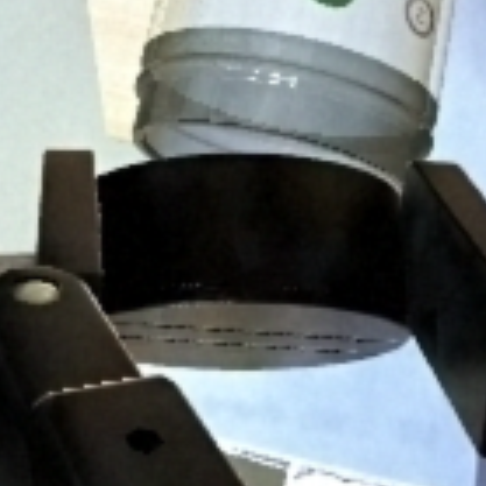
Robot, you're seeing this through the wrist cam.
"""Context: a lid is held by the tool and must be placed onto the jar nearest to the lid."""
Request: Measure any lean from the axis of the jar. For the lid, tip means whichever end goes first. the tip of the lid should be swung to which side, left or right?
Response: right

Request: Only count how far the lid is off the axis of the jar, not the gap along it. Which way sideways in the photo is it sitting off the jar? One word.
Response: left

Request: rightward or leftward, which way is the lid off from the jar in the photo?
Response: leftward

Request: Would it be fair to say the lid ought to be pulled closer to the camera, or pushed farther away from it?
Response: pushed

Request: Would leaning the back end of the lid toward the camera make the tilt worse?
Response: Yes

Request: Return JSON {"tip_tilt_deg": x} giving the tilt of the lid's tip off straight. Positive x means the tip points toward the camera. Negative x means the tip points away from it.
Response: {"tip_tilt_deg": -5}

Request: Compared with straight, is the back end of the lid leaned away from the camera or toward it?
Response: Toward the camera
